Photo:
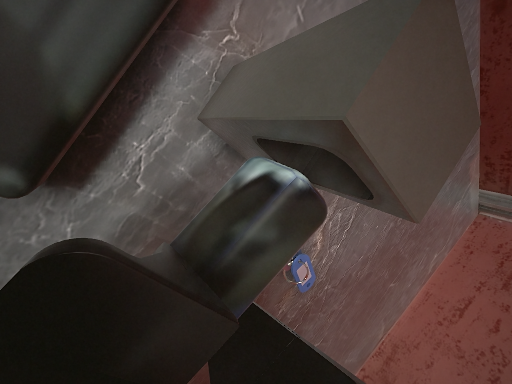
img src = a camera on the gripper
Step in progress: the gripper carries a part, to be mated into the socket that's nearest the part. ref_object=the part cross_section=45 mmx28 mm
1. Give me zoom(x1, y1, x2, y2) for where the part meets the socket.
zoom(150, 90, 410, 350)
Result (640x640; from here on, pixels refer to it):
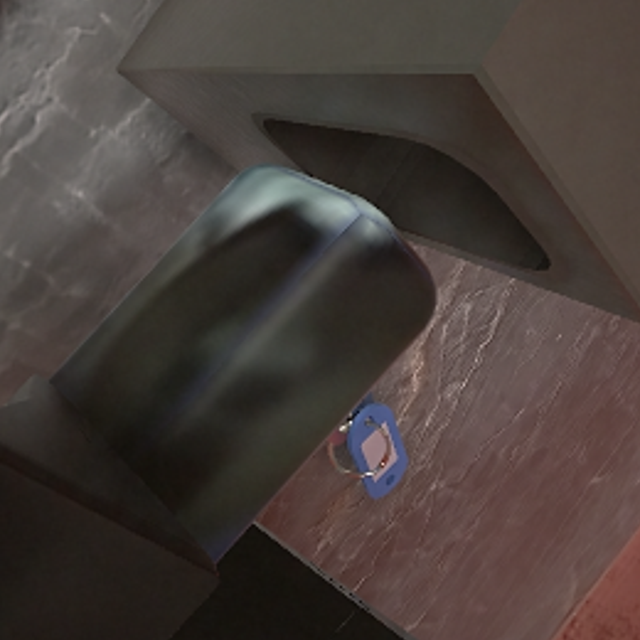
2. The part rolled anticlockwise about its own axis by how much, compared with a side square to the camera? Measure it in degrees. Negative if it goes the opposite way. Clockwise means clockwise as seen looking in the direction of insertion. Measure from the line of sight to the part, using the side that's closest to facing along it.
-32.4
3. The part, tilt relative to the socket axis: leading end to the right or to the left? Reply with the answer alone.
right
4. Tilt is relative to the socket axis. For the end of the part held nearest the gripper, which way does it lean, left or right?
left
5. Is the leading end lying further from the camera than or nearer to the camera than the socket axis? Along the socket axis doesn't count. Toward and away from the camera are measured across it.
further
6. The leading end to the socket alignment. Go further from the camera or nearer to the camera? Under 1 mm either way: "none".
nearer
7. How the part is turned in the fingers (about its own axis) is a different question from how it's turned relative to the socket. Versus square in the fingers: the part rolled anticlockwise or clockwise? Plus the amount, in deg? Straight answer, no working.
clockwise, 1.8°
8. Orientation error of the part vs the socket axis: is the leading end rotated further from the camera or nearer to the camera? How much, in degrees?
nearer, 0.1°
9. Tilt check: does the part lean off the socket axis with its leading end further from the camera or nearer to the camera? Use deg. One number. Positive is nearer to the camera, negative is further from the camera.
+0.1
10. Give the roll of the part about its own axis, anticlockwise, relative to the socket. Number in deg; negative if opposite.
+4.4
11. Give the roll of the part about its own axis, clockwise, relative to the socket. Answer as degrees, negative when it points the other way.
-4.4
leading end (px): x=350, y=211
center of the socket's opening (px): x=387, y=188
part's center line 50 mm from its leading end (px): x=156, y=425
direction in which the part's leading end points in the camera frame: [0.67, -0.74, 0.03]
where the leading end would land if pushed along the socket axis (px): x=364, y=190
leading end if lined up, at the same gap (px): x=372, y=212
